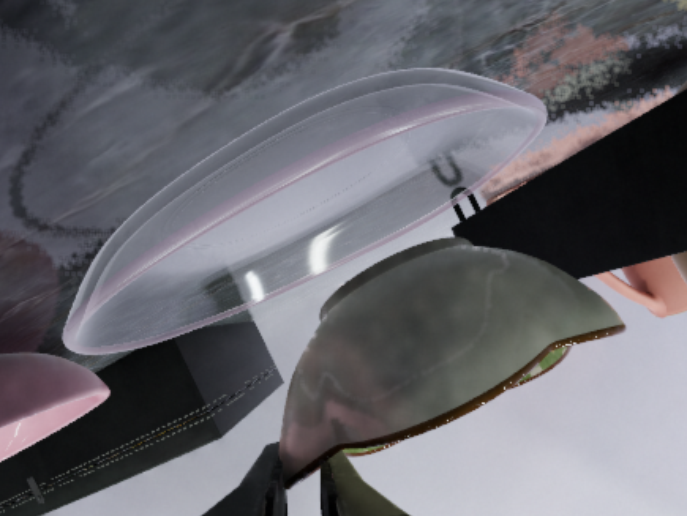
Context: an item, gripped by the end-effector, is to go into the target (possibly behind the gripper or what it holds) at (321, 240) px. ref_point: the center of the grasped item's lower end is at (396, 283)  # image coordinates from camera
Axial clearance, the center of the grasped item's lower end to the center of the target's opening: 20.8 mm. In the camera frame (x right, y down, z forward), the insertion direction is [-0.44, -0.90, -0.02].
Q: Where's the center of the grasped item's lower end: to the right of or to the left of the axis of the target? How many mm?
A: 14.1 mm right

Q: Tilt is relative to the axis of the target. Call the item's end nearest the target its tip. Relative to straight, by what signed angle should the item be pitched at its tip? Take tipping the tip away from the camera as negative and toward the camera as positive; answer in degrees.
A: +15°

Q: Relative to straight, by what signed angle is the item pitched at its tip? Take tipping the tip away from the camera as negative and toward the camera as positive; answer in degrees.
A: -15°
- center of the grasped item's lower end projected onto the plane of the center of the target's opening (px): (364, 220)
